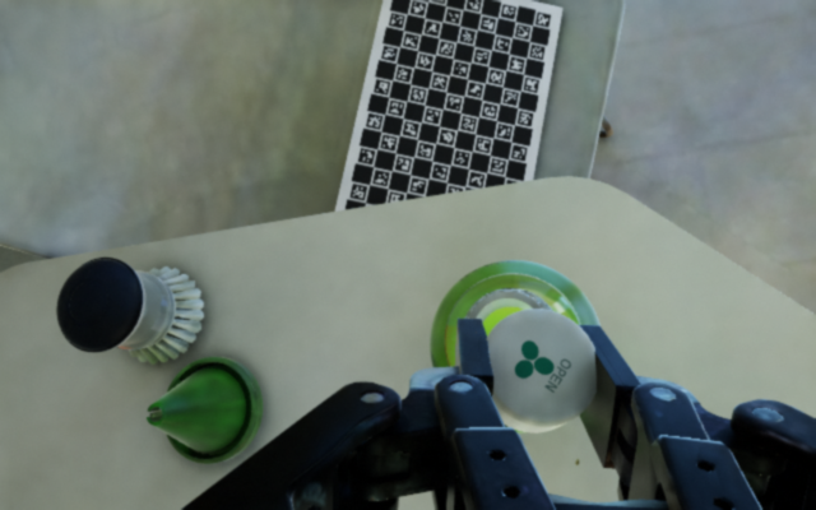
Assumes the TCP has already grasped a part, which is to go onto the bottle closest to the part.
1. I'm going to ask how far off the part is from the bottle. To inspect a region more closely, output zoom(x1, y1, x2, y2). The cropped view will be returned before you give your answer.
zoom(380, 200, 690, 510)
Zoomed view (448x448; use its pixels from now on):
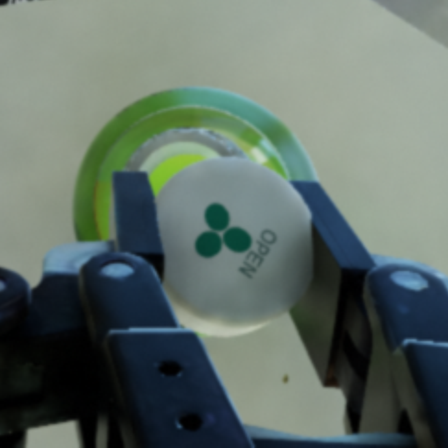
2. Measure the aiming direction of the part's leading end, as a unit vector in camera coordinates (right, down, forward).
[0.02, 0.37, 0.93]
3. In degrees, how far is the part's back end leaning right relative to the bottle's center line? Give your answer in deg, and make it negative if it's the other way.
10
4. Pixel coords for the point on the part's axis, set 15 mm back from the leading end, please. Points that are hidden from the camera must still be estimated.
(230, 240)
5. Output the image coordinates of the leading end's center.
(215, 255)
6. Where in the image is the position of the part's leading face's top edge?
(210, 179)
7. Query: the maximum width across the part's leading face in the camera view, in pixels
164 px
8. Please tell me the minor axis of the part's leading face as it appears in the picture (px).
151 px
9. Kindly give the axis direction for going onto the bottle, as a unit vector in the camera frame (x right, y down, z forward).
[0.20, 0.20, 0.96]
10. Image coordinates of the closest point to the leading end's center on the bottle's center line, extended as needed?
(183, 188)
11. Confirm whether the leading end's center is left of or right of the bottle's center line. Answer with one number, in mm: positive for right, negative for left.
5.6
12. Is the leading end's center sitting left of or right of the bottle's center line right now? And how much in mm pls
right, 5.6 mm
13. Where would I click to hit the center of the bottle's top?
(185, 191)
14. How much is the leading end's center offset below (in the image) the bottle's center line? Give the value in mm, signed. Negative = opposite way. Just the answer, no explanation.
12.8
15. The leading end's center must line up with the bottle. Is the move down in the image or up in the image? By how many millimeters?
up, 12.8 mm
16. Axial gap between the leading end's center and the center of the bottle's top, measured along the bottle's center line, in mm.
Can't tell exactly when looking along the axis: about 4 to 22 mm. A look from the side would help.
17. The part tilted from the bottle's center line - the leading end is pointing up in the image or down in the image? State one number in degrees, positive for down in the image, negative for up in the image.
10
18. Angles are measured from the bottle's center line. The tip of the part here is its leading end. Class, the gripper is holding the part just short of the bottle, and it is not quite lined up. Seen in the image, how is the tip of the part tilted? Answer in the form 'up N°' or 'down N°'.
down 10°
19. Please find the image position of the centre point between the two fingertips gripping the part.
(211, 222)
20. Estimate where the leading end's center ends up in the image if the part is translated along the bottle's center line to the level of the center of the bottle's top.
(215, 255)
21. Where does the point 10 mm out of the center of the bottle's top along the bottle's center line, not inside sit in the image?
(182, 187)
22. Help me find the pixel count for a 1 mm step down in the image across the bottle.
4.9
